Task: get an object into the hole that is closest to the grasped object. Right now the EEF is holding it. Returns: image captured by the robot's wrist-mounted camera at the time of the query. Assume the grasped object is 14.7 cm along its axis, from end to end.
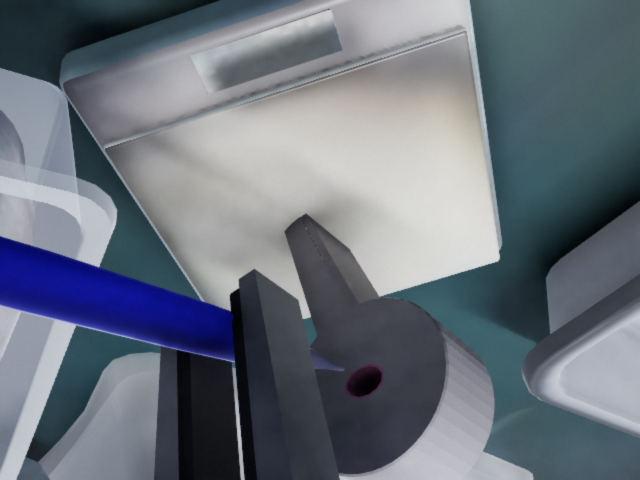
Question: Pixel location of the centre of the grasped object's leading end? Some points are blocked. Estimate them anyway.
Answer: (343, 369)

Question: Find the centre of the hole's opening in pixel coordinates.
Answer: (364, 381)

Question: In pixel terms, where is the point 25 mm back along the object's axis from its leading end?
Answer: (282, 352)

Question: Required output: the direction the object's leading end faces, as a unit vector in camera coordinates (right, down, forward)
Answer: [0.54, 0.28, 0.79]

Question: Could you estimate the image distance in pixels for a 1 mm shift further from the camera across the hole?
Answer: 3.0

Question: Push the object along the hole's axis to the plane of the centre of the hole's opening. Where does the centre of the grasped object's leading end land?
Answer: (371, 387)

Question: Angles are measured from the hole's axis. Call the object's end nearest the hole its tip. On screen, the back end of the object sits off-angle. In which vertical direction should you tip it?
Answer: Up

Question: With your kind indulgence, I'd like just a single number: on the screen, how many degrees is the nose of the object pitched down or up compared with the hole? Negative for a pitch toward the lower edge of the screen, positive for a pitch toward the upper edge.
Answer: +9°

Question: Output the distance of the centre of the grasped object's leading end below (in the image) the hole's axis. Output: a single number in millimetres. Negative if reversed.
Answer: 0.3

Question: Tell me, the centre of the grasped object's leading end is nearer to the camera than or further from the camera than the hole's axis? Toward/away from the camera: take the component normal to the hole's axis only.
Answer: Nearer

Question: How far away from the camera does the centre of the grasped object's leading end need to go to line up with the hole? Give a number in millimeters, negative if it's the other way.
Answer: 3.1

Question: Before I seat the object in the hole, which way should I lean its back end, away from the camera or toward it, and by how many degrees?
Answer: Away from the camera, by 11 degrees.

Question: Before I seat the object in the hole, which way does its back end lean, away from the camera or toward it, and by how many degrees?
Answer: Toward the camera, by 11 degrees.

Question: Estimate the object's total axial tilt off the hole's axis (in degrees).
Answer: 14
